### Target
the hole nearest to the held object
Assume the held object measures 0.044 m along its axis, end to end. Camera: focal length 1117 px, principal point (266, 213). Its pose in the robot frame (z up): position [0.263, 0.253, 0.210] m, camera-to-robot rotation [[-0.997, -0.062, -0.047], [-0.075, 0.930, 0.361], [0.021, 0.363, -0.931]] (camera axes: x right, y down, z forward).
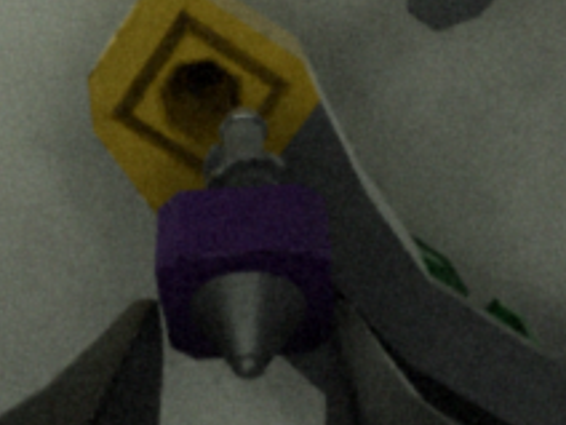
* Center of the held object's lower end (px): (243, 119)
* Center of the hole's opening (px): (201, 101)
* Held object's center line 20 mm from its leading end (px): (245, 222)
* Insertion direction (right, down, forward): [-0.02, -0.36, 0.93]
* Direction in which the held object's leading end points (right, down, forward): [-0.03, -0.74, 0.67]
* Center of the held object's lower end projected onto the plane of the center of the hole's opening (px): (242, 97)

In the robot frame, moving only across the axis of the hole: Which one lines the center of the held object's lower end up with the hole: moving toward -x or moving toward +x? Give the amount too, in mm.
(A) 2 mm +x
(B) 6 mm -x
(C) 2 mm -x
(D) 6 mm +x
D

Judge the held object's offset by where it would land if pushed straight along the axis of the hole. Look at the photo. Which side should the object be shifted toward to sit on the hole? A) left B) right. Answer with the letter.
A

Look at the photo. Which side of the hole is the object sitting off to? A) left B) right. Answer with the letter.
B

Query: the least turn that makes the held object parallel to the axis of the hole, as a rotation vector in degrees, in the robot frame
[26, 3, 0]

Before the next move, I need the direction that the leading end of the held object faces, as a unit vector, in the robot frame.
[0.05, -0.44, -0.90]

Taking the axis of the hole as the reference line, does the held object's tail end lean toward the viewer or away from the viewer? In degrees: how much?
Away, 26 deg

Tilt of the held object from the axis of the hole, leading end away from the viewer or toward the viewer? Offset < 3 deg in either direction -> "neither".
Toward

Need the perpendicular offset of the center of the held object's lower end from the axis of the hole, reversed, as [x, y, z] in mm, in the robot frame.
[6.3, 1.0, 0.0]

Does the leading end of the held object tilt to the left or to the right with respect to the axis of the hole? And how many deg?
Left, 3 deg

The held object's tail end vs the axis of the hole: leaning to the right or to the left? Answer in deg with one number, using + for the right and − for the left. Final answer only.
+3
